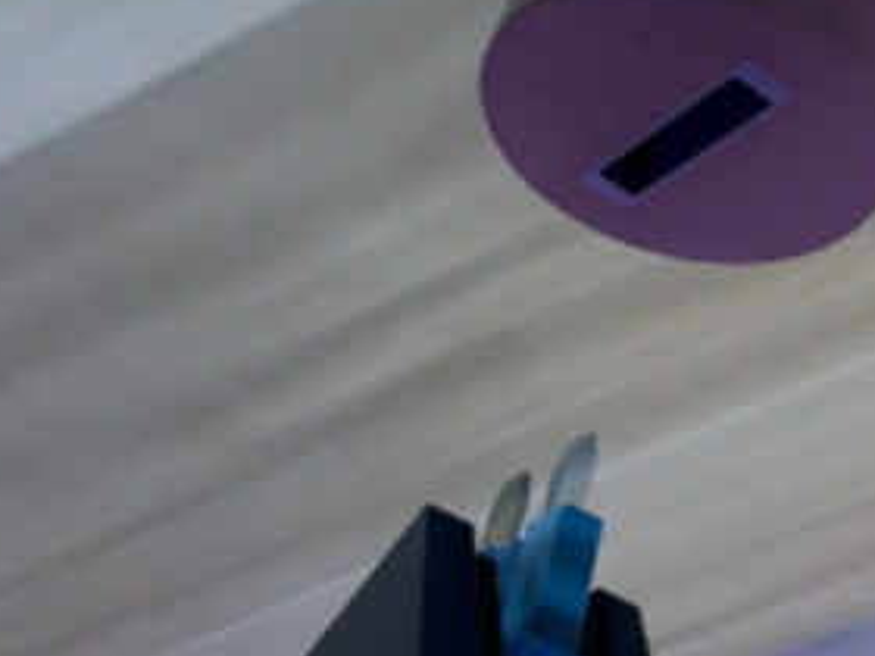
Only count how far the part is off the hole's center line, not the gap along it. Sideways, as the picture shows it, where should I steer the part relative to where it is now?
Further right
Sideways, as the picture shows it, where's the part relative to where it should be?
Too far left
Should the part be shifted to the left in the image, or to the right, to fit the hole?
It should be shifted to the right.
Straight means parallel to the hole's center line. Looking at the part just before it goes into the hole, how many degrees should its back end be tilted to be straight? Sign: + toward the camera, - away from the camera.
-2°
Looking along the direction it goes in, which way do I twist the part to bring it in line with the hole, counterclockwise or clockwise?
Twist it 3° clockwise.
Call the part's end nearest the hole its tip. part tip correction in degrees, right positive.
2
